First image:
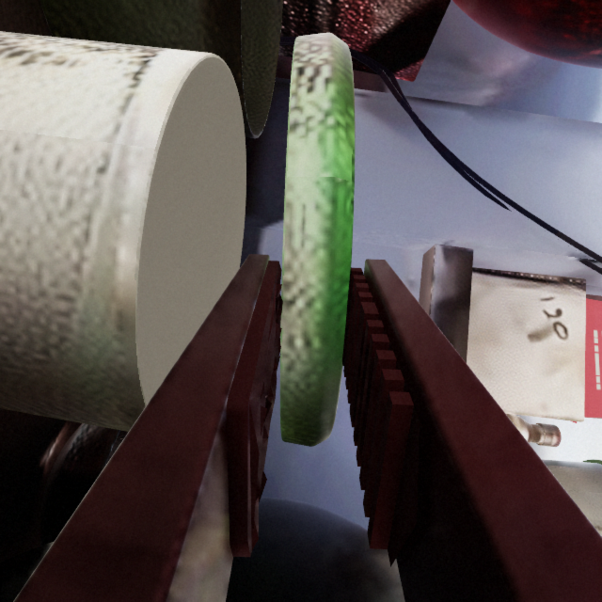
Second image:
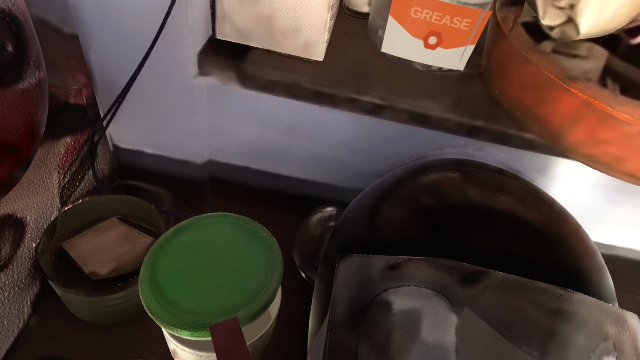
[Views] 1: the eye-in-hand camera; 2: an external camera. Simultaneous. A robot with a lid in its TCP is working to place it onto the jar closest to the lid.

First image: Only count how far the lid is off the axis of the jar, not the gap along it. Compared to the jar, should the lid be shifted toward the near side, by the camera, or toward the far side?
Toward the near side, 4.8 mm.

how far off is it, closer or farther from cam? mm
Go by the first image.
farther, 4.8 mm

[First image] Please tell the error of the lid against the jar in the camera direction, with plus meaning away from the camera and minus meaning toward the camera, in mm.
+4.8 mm

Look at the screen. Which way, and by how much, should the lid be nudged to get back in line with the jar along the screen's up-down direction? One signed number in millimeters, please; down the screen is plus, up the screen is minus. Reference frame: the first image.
+5.2 mm

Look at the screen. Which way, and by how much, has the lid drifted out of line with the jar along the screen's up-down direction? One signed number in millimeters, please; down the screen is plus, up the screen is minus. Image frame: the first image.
-5.2 mm

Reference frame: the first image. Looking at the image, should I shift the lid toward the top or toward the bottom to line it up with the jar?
Shift it toward the bottom of the image.

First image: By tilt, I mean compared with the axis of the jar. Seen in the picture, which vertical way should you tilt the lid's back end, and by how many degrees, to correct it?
Down, 6°

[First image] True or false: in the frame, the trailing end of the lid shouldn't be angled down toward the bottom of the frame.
False
